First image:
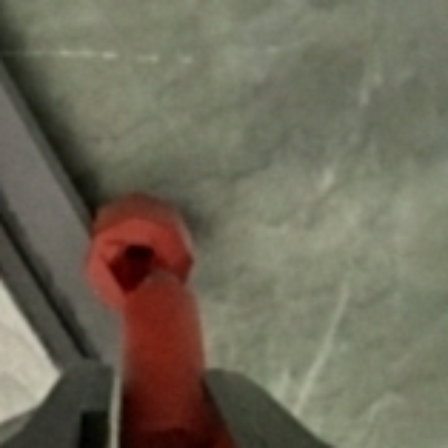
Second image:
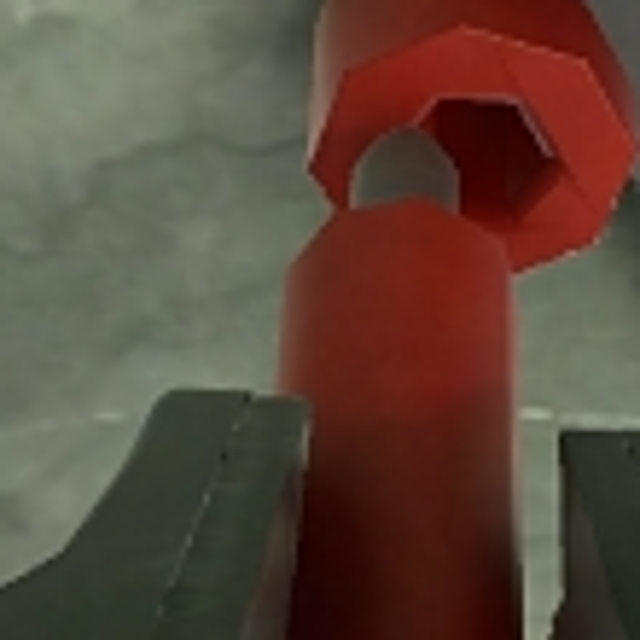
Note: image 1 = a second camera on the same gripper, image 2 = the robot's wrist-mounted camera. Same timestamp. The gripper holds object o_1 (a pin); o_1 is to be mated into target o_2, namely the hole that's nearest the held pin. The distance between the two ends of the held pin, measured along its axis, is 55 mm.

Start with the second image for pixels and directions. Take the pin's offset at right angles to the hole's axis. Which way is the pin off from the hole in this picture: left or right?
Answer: left

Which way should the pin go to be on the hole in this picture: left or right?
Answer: right

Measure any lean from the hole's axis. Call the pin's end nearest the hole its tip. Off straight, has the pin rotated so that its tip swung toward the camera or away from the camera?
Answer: Away from the camera

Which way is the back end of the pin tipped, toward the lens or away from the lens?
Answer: Toward the lens

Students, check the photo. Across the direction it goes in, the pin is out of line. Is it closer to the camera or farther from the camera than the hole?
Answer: Closer

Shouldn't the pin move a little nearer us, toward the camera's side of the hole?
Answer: No

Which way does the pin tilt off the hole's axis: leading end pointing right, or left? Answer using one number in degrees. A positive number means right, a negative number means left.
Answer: 0
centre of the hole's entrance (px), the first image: [139, 267]
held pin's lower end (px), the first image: [161, 279]
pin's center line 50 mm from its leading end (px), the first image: [168, 446]
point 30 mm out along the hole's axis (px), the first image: [138, 342]
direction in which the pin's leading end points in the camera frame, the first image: [0.03, -0.29, 0.96]
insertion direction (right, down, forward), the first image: [0.04, -0.24, 0.97]
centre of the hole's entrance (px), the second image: [472, 163]
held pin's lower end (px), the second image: [406, 151]
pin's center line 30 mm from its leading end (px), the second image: [395, 496]
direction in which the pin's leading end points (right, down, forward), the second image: [0.03, -0.67, 0.74]
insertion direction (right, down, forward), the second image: [0.03, -0.71, 0.71]
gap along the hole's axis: 1 mm
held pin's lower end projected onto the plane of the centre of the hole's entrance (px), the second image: [406, 138]
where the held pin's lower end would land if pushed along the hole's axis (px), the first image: [161, 276]

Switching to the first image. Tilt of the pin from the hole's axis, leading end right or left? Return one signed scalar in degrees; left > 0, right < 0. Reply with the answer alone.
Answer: 0
